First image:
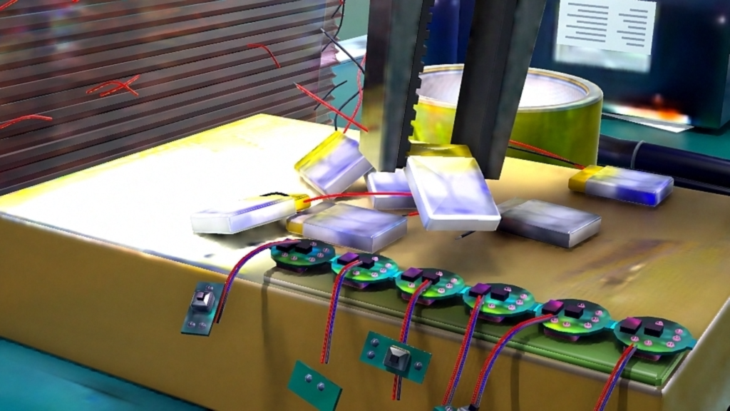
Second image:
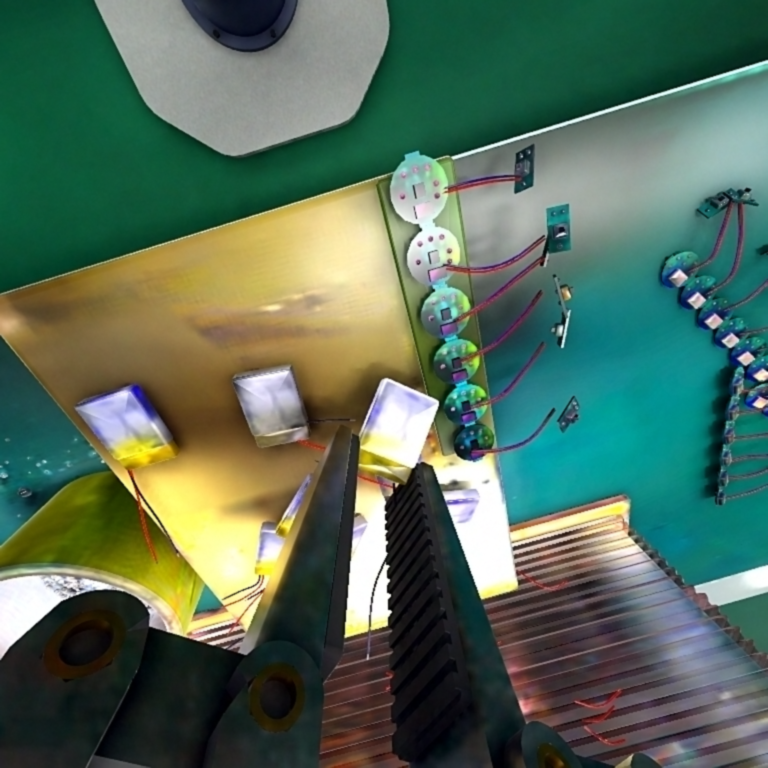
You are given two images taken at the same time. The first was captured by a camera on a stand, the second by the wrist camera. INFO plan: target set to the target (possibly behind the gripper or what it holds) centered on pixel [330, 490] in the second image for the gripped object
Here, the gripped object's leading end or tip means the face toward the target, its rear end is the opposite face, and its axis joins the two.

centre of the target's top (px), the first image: [394, 205]
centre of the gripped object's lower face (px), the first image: [383, 130]
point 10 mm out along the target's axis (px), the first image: [395, 174]
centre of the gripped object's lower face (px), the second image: [392, 514]
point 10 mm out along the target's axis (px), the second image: [330, 508]
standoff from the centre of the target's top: 30.6 mm
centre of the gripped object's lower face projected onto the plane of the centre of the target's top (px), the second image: [382, 456]
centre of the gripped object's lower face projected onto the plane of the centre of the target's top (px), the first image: [379, 235]

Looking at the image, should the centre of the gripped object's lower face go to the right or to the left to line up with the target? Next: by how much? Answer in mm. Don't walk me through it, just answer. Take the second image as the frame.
left, 22.1 mm

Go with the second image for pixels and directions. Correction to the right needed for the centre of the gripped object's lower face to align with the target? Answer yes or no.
no

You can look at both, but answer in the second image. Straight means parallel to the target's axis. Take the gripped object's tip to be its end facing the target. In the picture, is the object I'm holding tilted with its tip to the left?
Yes

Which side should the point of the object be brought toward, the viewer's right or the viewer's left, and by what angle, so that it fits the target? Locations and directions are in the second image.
The viewer's right, 7°

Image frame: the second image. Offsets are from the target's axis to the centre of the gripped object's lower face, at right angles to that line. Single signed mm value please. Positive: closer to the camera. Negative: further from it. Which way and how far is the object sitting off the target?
15.8

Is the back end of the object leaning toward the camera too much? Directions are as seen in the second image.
Yes

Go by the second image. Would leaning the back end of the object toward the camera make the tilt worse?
Yes
